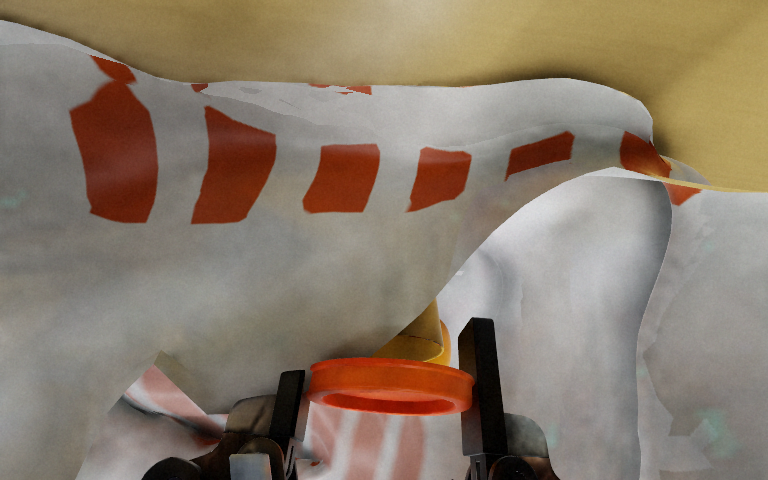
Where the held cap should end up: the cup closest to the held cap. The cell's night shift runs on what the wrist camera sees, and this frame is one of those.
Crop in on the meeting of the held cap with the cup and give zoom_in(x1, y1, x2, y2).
zoom_in(230, 150, 560, 480)
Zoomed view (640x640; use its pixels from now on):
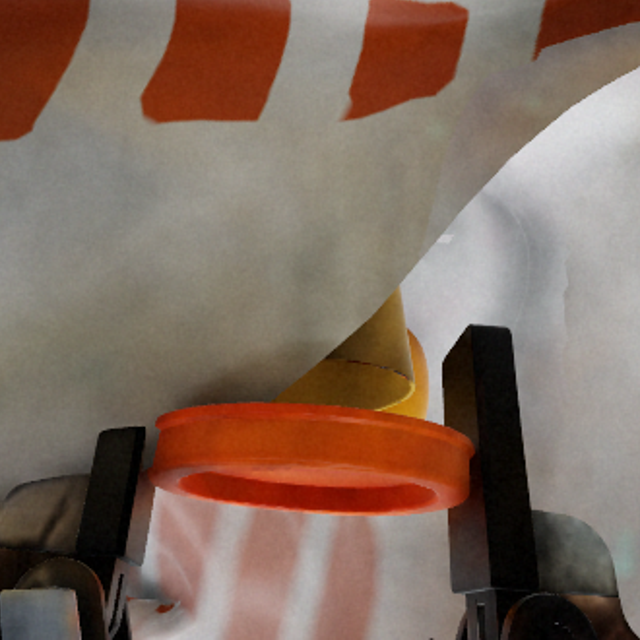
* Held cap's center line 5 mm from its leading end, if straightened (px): [310, 474]
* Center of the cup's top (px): [296, 394]
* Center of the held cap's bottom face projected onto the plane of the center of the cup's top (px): [307, 366]
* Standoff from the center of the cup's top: 1.23 cm
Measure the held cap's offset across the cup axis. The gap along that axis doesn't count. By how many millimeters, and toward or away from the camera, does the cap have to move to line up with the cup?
17.7 mm away from the camera.
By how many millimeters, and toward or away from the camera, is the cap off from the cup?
17.7 mm toward the camera.
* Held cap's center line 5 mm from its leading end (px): [308, 474]
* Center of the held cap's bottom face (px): [309, 441]
